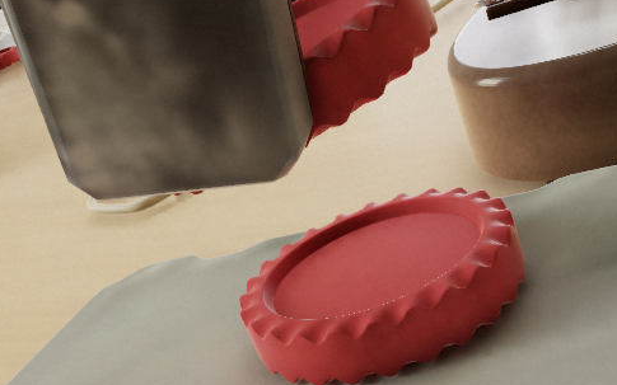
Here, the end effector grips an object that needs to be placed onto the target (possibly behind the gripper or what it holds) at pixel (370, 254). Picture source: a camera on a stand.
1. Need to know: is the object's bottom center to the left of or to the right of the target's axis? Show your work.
Bottom at (296, 104), target at (370, 254)
Gap along the axis ≈ 18.2 mm
Pushed straight on, it lands at (356, 261)
Its miss has a component of 15.3 px left
Scale that way ≈ 9.05 px/mm
Offset = 15.3 / 9.05 = 1.7 mm
Answer: Left
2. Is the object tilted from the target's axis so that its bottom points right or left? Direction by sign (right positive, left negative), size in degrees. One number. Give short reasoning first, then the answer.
Bottom at (296, 104)
10 mm back along its center line: (243, 11)
If it were straight, that would be at (257, 4)
The difference has a component of 16.1 px left
At about 10.5 px/mm, that's 16.1 / 10.5 = 1.5 mm
Its rear end leans asin(1.5 / 10) = 9° that way, so its bottom points right
Answer: 9
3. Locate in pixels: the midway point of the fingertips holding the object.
(244, 109)
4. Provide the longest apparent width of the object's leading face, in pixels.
320
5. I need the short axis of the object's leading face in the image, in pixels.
77
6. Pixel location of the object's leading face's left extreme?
(162, 184)
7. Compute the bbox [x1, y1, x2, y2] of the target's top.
[237, 185, 512, 335]
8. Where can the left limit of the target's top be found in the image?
(236, 306)
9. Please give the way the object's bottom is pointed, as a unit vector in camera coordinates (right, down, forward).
[0.47, 0.72, 0.51]
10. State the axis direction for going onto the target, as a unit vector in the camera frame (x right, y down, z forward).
[0.34, 0.78, 0.52]
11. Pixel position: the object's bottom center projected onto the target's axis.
(311, 97)
